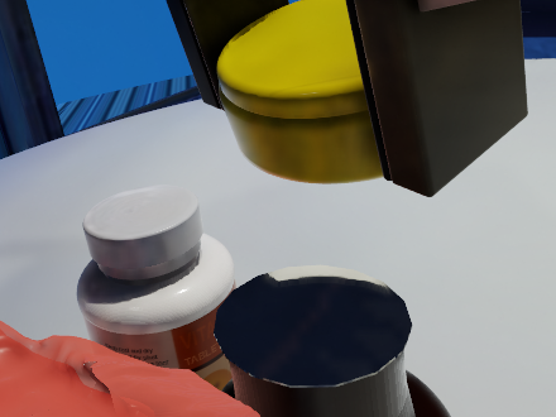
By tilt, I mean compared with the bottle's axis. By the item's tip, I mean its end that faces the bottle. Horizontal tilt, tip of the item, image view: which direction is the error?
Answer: Right
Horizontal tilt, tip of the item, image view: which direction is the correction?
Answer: Left
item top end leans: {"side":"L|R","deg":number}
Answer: {"side":"L","deg":5}
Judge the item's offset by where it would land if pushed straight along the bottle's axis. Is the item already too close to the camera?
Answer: No
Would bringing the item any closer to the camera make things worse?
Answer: No
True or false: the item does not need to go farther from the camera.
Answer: True
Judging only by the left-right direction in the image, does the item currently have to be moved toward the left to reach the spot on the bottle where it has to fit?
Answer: Yes
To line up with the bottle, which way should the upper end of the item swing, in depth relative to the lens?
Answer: Away from the lens
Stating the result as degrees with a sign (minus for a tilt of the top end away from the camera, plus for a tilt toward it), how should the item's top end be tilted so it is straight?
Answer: -13°
